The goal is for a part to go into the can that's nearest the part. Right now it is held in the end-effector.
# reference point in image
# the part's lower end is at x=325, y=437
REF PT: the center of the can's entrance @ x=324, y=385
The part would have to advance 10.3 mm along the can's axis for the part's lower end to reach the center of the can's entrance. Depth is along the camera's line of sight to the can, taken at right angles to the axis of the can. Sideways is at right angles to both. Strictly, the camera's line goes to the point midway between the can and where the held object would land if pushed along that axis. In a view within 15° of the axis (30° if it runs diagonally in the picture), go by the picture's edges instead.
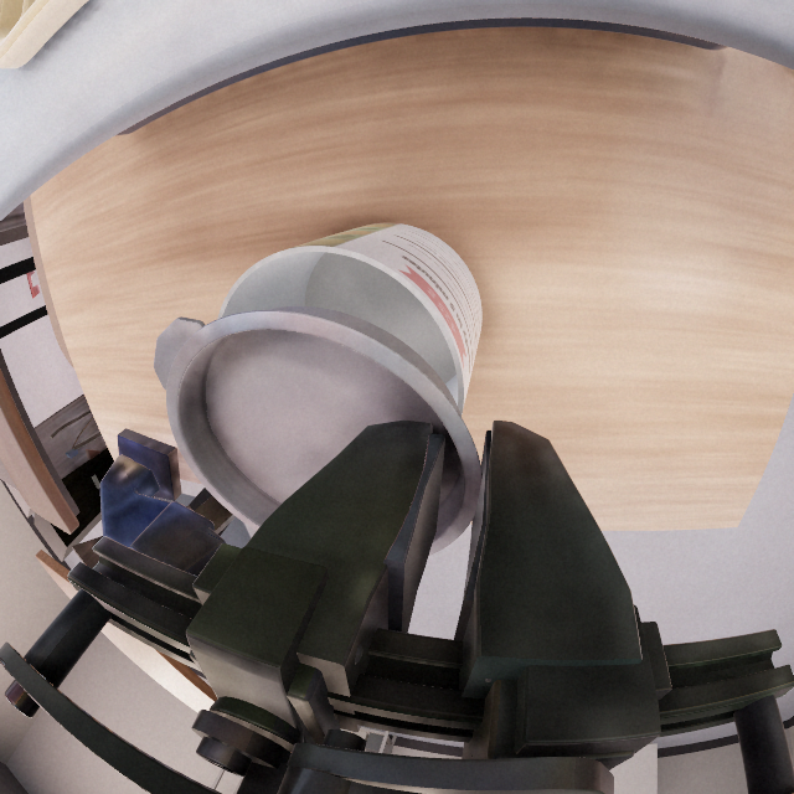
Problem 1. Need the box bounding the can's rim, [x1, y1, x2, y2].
[218, 251, 458, 488]

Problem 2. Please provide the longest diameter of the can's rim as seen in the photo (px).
262

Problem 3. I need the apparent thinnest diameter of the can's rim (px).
212

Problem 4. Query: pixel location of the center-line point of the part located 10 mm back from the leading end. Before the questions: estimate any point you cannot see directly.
x=308, y=469

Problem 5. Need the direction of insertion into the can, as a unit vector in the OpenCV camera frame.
[0.26, -0.48, 0.84]

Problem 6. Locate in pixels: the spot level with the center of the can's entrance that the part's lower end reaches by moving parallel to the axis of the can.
x=343, y=412

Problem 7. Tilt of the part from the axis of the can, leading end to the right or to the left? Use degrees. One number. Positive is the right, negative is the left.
-6

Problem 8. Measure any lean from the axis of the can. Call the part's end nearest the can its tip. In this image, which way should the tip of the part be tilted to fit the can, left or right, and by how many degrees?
Right, 6 degrees

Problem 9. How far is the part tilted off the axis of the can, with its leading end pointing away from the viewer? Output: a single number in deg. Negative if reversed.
-3

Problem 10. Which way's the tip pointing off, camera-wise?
Toward the camera.

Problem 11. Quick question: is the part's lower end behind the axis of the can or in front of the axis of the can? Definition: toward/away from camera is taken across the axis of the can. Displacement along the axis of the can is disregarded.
behind

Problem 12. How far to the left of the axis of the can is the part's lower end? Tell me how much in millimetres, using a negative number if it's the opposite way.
-7.2

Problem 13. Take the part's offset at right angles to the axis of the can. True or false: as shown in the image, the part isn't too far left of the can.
True
